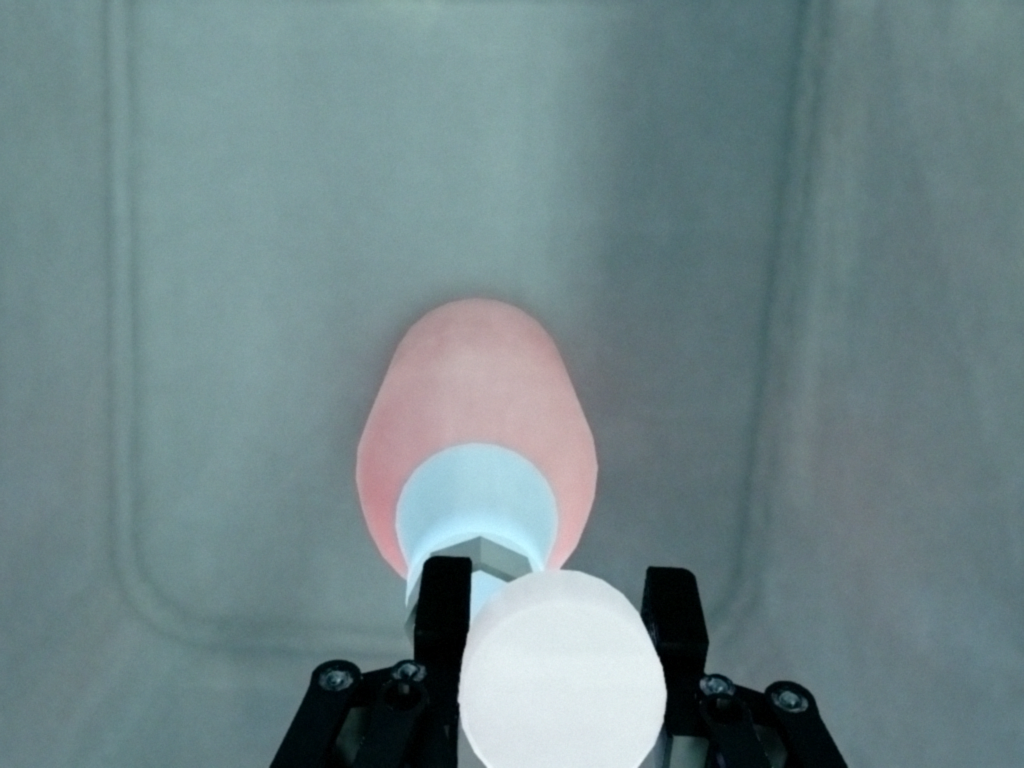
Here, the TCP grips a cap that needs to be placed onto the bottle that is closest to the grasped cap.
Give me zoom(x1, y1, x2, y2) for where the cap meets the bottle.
zoom(290, 268, 790, 768)
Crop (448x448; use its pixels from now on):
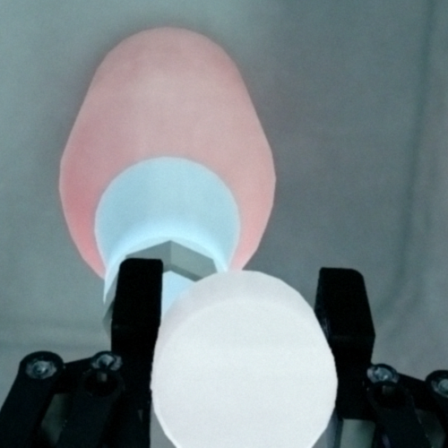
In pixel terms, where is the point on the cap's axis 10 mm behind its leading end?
(242, 373)
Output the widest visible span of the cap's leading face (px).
171 px
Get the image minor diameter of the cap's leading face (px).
166 px
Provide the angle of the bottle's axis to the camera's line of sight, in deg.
25°
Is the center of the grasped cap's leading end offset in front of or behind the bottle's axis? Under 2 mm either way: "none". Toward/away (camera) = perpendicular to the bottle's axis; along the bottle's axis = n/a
none
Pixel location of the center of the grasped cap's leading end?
(239, 353)
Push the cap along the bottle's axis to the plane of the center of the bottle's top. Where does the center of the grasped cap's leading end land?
(234, 317)
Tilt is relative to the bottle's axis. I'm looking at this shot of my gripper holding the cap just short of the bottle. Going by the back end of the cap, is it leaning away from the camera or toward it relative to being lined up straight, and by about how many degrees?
Toward the camera, 8°
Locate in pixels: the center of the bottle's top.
(166, 324)
